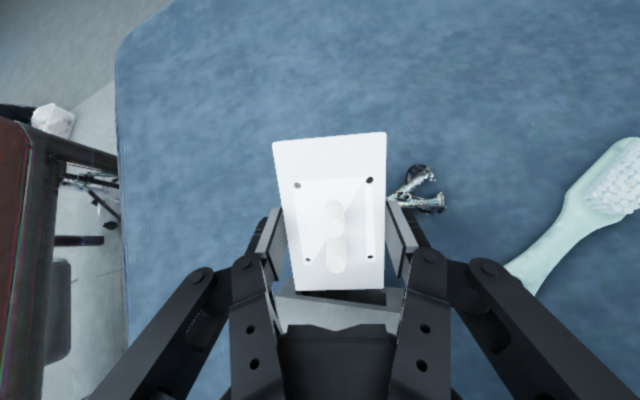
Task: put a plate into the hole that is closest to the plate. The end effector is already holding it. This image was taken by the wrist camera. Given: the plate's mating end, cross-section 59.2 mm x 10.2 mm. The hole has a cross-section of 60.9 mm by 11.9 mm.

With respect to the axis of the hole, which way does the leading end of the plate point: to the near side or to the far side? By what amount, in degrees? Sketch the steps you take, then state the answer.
If it were straight, the plate would be seen about 53° from end-on
It's seen about 48° from end-on
Its tail end leans 53 - 48 = 5° to the near side, so its leading end points to the far side
Answer: far side, 5°
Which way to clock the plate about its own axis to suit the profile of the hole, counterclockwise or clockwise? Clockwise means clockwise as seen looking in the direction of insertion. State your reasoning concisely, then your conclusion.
Across its leading end, its midline runs from (296, 285) to (382, 283)
Matched to the hole, that would run from (299, 279) to (383, 290)
So it's rolled about 12° counterclockwise
Answer: clockwise
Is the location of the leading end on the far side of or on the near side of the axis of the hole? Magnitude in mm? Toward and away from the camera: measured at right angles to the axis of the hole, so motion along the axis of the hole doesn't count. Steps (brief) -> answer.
Leading end at (338, 284), hole at (339, 293)
Gap along the axis ≈ 4.3 mm
Pushed straight in, it lands at (339, 290)
Its miss has a component of 3.7 px to the far side
Scale that way ≈ 0.99 px/mm
Offset = 3.7 / 0.99 = 3.7 mm
Answer: far side, 3.7 mm
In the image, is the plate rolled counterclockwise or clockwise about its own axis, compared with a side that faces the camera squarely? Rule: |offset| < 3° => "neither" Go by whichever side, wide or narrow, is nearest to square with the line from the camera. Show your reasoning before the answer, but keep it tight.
Across its leading end, its midline runs from (296, 285) to (382, 283)
Square to the camera, that would run from (296, 286) to (381, 282)
So it's rolled about 2° clockwise
Answer: neither
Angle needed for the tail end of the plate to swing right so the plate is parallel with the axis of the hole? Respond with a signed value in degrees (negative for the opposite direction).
0
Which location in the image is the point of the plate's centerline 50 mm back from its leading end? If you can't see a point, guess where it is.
(333, 219)
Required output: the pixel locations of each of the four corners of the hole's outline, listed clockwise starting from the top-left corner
(300, 283), (385, 293), (386, 306), (294, 294)
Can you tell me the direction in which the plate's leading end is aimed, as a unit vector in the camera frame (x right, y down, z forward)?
[0.09, 0.94, 0.33]
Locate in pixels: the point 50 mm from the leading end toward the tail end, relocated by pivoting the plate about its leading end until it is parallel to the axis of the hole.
(334, 216)
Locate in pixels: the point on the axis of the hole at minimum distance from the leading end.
(338, 288)
